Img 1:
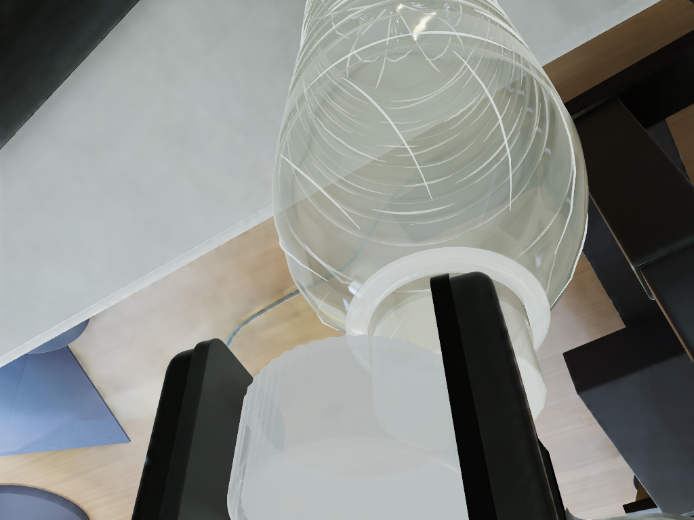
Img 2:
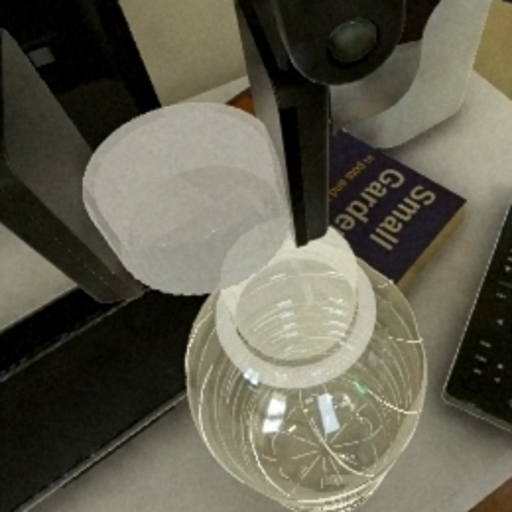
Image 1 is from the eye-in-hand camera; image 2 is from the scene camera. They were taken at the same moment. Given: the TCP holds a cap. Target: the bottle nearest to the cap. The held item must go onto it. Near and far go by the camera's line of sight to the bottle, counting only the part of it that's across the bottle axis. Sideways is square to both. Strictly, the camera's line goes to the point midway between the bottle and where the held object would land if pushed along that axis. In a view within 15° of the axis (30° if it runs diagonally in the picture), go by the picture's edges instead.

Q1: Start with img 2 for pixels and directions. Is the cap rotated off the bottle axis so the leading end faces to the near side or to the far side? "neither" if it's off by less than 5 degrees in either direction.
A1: neither
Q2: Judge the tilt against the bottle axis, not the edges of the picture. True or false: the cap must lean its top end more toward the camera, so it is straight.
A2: True
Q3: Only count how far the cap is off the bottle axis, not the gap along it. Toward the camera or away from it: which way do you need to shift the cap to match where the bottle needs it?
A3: Toward
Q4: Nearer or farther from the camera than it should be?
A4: farther
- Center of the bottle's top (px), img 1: (458, 404)
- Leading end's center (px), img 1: (360, 417)
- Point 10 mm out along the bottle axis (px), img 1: (469, 469)
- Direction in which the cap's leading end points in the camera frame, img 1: [0.02, -0.61, 0.80]
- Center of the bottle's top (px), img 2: (288, 272)
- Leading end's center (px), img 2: (205, 220)
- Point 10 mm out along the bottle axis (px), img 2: (282, 240)
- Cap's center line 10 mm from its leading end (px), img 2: (188, 179)
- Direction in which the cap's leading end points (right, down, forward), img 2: [0.03, 0.55, 0.83]
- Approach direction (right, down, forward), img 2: [0.02, 0.52, 0.85]
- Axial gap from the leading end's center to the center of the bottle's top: 6.8 mm
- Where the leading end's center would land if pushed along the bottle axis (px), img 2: (214, 242)
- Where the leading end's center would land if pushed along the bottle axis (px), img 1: (360, 374)
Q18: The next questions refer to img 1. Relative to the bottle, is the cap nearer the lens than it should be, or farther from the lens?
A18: Nearer
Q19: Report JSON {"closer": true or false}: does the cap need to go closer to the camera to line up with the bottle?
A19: {"closer": false}
